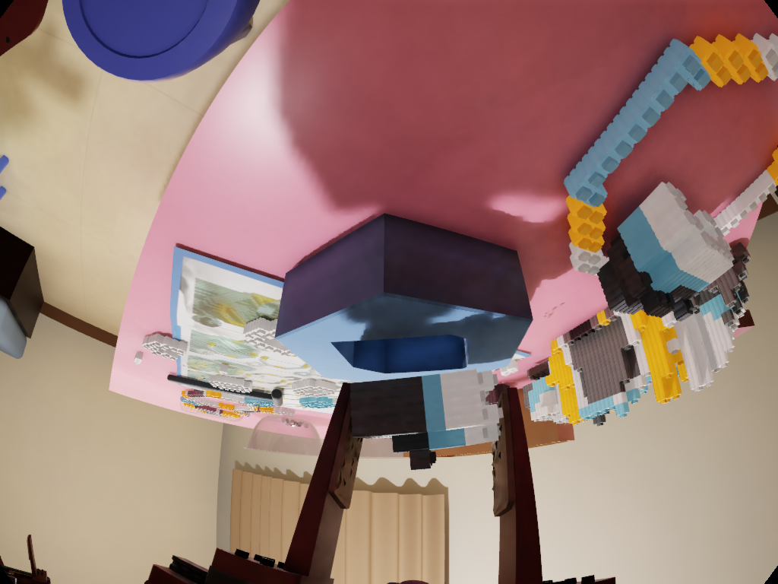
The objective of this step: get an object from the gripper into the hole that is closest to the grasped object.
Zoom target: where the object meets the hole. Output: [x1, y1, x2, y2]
[200, 214, 570, 584]
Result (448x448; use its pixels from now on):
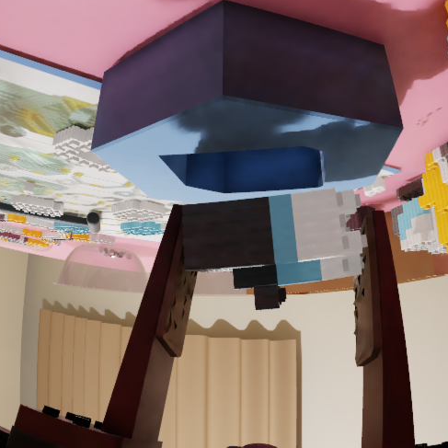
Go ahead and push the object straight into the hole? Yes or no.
No. Tilt the object's back end 4 degrees left and 3 degrees to the near side, pivoting on its leading end. Move the object 7.3 mm left and 2.7 mm to the far side. Then push it straight in.
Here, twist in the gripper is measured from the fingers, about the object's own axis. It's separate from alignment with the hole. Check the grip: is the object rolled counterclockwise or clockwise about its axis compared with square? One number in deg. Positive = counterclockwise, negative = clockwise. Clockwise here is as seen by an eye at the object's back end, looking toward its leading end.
1
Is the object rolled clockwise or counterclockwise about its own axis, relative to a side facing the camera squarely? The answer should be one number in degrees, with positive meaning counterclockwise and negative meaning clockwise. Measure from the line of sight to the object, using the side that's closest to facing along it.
2
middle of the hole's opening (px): (251, 174)
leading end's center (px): (275, 208)
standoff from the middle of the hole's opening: 12.1 mm
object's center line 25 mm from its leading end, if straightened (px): (278, 290)
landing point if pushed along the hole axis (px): (274, 170)
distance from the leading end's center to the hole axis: 7.7 mm
